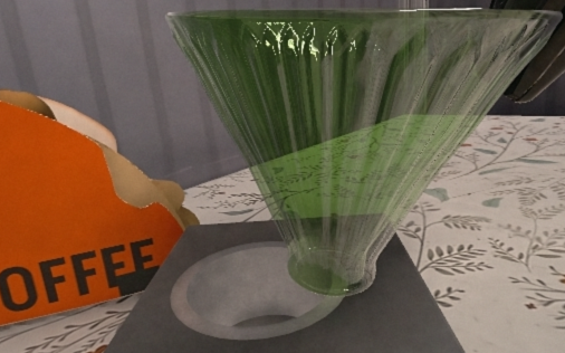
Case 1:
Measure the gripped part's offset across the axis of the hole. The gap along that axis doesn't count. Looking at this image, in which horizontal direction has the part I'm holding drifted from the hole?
To the right.
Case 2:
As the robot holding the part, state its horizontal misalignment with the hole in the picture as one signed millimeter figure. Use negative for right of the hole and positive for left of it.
-25.1 mm
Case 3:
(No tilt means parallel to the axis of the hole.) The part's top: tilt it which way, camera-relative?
Away from the camera.
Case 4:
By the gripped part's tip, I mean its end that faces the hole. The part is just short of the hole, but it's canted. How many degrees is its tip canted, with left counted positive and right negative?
+6°
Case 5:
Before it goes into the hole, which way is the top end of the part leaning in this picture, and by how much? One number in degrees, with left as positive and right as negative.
-6°
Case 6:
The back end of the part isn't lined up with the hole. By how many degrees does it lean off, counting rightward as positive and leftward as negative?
+6°
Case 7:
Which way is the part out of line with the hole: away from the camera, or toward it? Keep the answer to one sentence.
It is out of line toward the camera.
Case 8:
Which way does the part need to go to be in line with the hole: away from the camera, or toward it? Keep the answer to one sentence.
It needs to go away from the camera.
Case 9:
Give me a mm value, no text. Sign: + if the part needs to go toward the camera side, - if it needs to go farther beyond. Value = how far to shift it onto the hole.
-2.5
